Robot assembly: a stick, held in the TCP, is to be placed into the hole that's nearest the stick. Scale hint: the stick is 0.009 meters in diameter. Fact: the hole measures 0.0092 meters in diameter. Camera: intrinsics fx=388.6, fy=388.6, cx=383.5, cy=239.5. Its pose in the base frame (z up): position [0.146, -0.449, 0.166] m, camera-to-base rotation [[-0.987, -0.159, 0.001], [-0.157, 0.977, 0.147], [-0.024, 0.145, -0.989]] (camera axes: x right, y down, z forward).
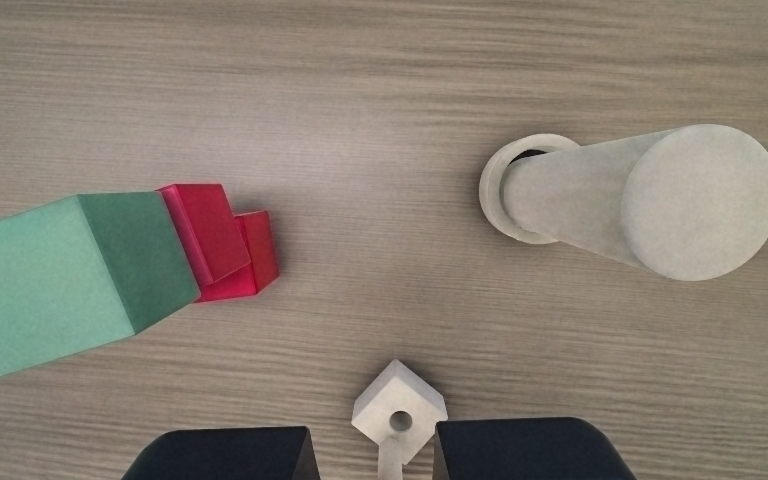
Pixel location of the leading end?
(389,448)

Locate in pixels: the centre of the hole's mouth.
(400,422)

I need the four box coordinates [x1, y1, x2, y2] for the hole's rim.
[389, 411, 412, 432]

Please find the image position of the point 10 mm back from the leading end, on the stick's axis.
(390,464)

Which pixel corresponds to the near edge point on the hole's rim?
(400,411)

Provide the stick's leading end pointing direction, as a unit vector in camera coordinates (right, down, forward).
[0.01, -0.10, 0.99]

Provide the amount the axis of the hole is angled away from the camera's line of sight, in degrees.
33

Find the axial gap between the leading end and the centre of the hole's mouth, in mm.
3.2

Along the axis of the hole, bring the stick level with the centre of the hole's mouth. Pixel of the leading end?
(389,442)

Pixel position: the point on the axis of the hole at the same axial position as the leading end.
(401,427)

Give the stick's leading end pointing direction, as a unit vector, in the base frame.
[0.01, 0.04, -1.00]

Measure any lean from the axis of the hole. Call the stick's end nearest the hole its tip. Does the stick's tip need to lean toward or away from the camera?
It needs to lean toward the camera.

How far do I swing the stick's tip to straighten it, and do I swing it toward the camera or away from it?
2°, toward the camera

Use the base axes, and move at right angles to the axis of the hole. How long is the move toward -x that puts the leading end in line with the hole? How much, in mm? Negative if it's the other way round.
3.0

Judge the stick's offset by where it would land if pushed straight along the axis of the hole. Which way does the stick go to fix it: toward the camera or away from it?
Toward the camera, 9.4 mm.

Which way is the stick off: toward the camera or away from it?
Away from the camera, 9.4 mm.

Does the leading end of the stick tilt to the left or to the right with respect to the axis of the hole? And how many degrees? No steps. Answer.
1° left

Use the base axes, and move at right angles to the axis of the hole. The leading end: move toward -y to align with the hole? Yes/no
Yes

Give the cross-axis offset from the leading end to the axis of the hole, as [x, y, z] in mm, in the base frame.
[-3.0, -10.0, 0.0]

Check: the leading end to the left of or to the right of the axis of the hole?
Left

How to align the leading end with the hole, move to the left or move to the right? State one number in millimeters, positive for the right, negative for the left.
4.7
